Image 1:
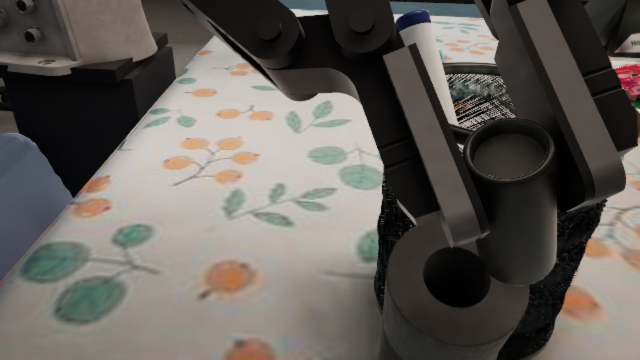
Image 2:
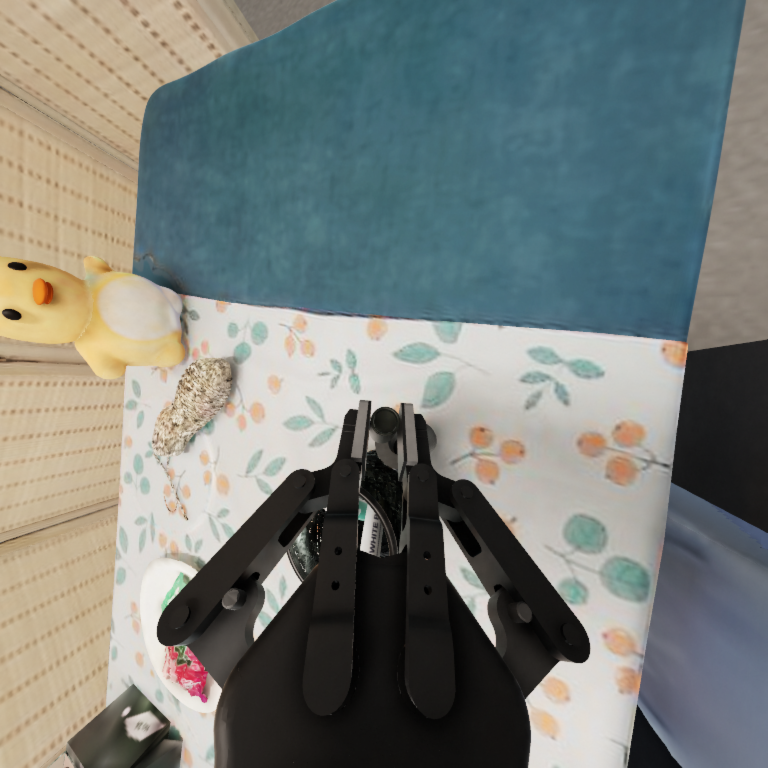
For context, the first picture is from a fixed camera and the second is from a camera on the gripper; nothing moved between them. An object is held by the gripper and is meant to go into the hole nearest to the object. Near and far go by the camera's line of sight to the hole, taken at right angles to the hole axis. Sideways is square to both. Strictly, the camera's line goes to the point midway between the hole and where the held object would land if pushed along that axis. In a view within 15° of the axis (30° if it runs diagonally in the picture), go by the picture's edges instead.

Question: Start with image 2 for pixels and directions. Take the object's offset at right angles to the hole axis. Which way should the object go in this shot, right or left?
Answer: It should go right.
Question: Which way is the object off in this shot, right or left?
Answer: It's off to the left.
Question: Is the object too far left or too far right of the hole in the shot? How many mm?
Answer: Left, 10.2 mm
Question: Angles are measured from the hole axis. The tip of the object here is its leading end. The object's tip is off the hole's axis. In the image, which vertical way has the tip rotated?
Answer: Up
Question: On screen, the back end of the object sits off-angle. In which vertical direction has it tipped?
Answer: Down
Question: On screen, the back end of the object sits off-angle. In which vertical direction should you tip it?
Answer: Up
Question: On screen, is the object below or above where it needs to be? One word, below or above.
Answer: above
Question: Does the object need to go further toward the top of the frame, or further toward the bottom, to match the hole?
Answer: Further toward the bottom
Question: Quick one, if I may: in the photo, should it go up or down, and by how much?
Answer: Down, 5.1 mm
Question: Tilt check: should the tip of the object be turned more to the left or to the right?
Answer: right
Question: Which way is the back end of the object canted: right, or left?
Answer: It's canted right.
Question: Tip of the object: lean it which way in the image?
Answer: Right
